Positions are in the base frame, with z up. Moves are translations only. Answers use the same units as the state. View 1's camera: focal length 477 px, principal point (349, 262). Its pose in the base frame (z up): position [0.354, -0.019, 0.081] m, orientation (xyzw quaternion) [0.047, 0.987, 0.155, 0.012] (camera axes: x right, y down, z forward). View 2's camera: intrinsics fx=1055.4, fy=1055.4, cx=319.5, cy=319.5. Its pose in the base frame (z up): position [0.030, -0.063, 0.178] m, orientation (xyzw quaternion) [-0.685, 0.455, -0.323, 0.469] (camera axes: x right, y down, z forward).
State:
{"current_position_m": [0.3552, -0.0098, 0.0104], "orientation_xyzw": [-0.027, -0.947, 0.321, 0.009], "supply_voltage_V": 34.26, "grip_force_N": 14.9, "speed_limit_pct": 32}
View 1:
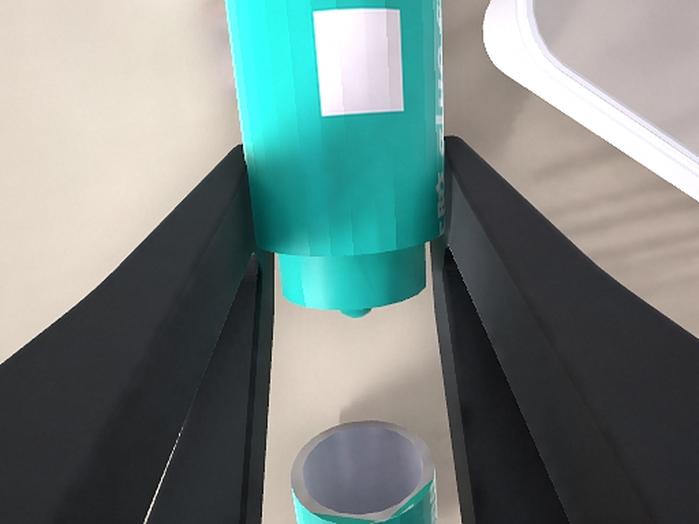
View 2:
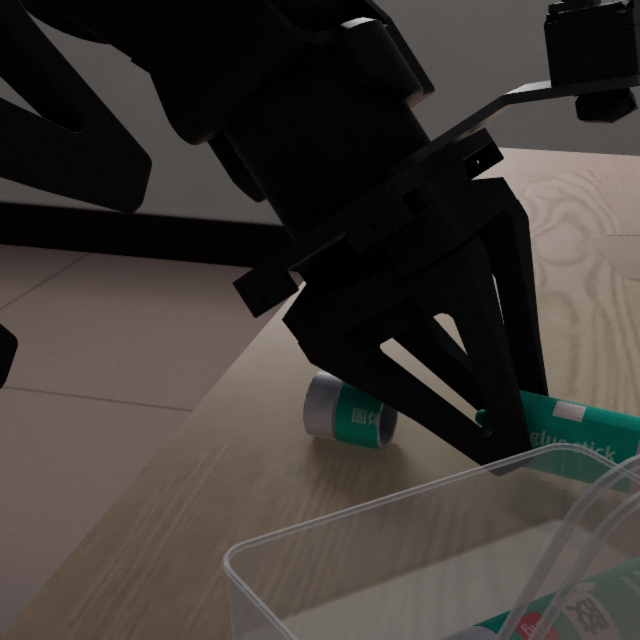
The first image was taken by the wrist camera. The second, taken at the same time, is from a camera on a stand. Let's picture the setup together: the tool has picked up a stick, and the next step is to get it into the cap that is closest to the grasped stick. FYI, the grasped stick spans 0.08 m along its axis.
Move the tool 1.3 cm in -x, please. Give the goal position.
[0.3422, -0.0098, 0.0104]
